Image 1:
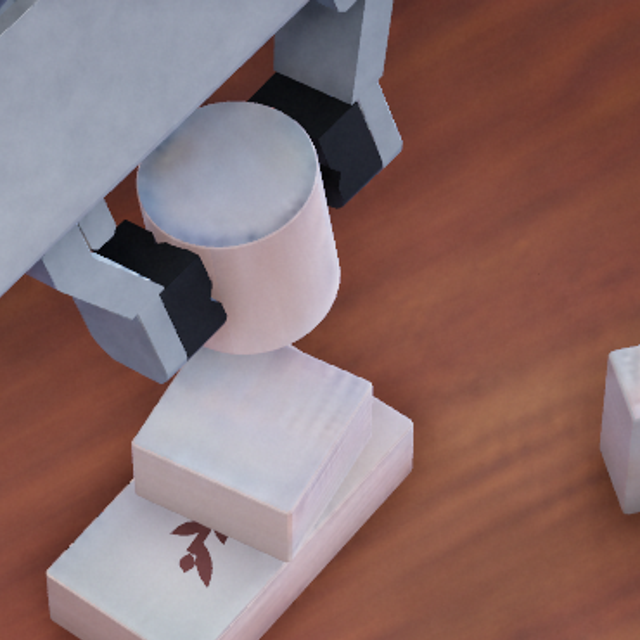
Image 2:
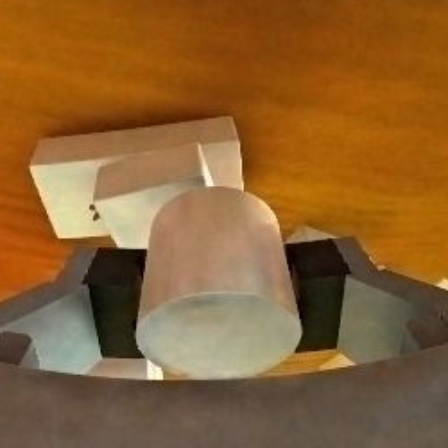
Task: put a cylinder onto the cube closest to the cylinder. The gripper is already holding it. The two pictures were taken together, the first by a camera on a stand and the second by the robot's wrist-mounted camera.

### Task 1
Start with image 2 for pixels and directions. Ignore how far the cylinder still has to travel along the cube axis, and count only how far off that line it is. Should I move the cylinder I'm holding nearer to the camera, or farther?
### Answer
I should move it farther.

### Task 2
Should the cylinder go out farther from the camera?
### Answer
Yes

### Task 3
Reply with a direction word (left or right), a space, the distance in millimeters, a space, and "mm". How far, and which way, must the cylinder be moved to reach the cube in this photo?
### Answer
left 11.9 mm

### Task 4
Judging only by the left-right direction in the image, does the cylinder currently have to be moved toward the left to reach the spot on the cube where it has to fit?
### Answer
Yes

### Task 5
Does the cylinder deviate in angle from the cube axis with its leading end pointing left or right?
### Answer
right

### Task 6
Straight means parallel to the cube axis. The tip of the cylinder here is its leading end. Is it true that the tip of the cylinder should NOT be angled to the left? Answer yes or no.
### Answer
no

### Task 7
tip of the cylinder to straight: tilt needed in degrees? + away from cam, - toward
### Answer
-4.7°

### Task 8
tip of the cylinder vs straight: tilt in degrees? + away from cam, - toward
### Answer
+4.7°
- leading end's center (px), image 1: (251, 282)
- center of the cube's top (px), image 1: (252, 412)
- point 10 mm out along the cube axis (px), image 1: (251, 377)
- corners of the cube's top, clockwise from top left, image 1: (216, 312), (375, 381), (289, 516), (127, 443)
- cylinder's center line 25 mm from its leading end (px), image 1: (230, 191)
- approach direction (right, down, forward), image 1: [0.02, 0.56, 0.83]
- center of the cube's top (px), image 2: (164, 229)
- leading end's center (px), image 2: (214, 236)
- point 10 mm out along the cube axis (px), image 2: (165, 256)
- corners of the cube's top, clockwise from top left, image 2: (90, 201), (203, 173), (232, 250), (132, 273)
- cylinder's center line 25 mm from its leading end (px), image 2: (218, 322)
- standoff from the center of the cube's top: 14.4 mm
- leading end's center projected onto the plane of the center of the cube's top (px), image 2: (208, 196)
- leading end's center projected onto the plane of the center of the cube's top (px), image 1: (252, 333)

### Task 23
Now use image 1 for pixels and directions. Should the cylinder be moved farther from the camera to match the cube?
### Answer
No

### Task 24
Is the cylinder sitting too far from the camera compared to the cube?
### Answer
Yes
